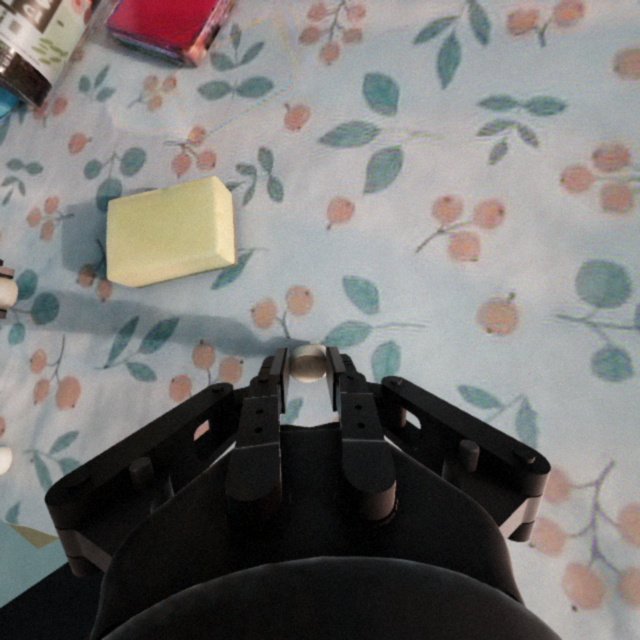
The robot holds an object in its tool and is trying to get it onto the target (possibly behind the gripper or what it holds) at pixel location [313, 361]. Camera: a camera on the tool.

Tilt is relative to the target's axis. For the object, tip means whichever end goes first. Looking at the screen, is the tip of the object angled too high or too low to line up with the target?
Too high

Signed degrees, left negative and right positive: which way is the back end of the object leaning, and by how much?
+12°

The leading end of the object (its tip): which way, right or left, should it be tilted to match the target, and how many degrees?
Right, 12°

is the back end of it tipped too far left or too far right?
right

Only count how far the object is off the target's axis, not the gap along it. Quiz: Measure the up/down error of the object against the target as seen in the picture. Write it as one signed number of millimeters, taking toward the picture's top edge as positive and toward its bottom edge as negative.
+2 mm

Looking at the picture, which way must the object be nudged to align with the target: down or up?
Down

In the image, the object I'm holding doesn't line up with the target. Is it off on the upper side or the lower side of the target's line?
upper

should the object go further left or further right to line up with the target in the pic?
further right

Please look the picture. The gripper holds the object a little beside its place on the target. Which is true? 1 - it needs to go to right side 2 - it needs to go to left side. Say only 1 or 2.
1
